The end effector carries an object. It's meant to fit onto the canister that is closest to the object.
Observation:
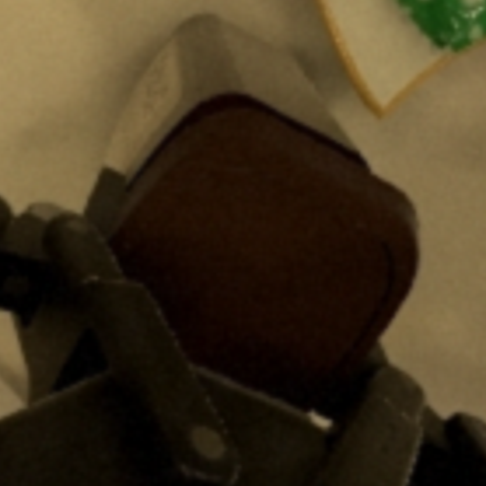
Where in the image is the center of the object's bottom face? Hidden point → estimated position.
[217, 306]
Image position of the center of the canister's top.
[212, 266]
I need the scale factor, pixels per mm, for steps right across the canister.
3.5
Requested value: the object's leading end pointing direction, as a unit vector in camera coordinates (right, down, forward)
[0.12, -0.59, 0.80]
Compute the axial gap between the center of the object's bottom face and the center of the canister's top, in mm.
18.2 mm
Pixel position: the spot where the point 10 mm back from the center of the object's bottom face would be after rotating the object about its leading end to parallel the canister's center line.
[221, 331]
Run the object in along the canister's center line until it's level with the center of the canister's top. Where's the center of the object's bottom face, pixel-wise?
[212, 267]
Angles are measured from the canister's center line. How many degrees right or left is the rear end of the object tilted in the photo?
7° left.
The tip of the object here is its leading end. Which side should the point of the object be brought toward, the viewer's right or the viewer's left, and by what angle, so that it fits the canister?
The viewer's left, 7°
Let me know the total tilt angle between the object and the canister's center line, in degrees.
7 deg
